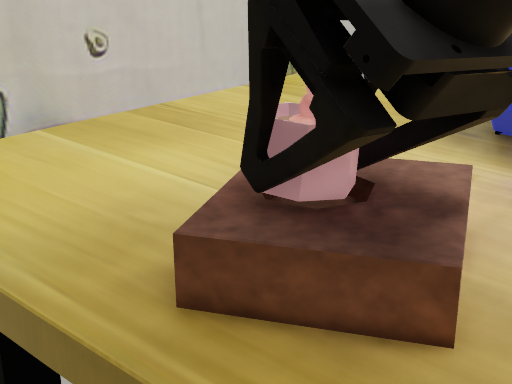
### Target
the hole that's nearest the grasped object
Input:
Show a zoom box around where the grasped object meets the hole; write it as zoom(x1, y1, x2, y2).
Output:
zoom(170, 20, 420, 270)
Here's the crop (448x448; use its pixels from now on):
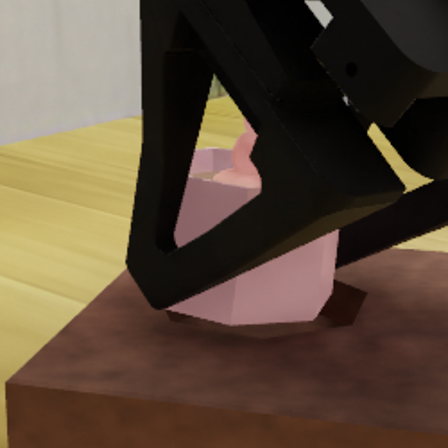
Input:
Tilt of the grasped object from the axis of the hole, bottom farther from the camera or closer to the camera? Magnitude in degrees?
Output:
closer, 2 degrees
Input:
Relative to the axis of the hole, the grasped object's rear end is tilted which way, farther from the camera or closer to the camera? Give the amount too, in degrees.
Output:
farther, 2 degrees
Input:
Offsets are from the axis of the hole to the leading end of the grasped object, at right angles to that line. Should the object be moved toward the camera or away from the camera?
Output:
away from the camera
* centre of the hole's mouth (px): (261, 298)
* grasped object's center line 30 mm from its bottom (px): (244, 172)
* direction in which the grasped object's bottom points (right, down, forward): [-0.07, 0.95, 0.31]
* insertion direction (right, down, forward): [0.01, 0.94, 0.34]
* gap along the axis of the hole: 2 mm
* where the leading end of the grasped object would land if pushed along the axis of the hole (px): (232, 303)
